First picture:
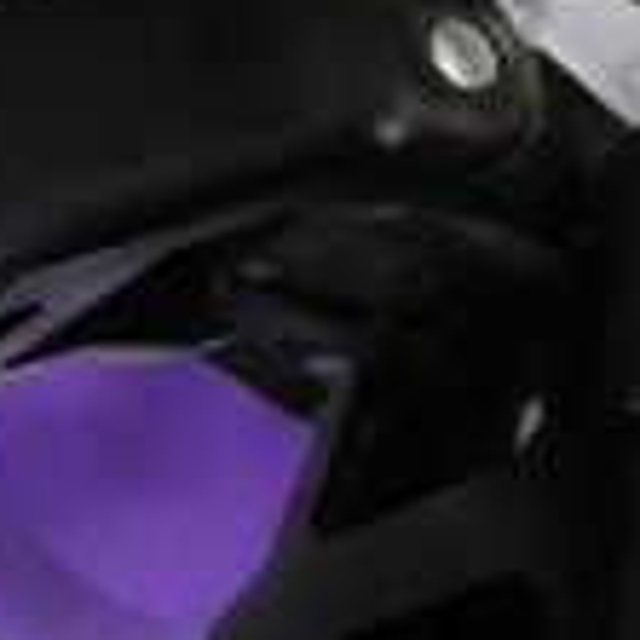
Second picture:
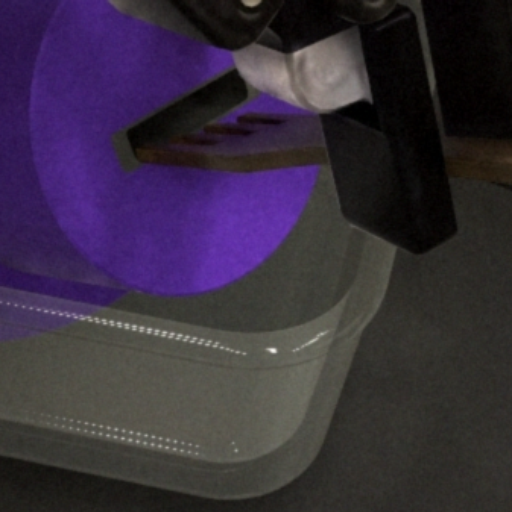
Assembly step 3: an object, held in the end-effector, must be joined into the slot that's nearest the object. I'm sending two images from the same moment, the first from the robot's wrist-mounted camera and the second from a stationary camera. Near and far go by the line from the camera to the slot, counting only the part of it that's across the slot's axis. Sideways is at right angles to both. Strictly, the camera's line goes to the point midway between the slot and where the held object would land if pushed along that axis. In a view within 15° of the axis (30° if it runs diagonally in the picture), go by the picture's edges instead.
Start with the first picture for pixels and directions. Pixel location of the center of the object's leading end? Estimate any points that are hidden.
(266, 327)

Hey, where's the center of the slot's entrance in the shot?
(228, 346)

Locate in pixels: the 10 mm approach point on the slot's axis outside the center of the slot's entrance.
(263, 316)

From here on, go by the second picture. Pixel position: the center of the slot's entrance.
(189, 114)

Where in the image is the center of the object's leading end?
(194, 137)

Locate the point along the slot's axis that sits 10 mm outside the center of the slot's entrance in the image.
(222, 115)

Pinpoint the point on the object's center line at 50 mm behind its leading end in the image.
(327, 147)

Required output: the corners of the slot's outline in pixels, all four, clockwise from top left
(125, 131), (239, 65), (250, 97), (137, 163)

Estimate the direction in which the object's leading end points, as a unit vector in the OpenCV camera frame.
[-0.49, -0.09, 0.87]

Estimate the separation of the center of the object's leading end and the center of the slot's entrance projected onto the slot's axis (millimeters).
3 mm

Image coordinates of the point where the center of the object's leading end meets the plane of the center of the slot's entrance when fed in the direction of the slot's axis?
(185, 136)

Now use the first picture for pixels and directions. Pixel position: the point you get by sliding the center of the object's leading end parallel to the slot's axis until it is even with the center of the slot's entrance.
(256, 334)

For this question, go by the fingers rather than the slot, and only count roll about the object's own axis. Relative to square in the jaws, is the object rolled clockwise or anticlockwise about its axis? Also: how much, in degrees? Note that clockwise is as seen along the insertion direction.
clockwise, 8°

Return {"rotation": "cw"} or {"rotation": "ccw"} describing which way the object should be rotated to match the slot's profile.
{"rotation": "ccw"}

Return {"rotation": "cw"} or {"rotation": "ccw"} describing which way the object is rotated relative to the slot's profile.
{"rotation": "cw"}

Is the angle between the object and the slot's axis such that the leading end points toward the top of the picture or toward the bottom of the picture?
up

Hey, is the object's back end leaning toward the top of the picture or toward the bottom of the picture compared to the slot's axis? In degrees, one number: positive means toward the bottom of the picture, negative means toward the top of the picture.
11

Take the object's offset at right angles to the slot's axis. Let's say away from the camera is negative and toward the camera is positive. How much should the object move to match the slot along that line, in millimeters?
+4 mm
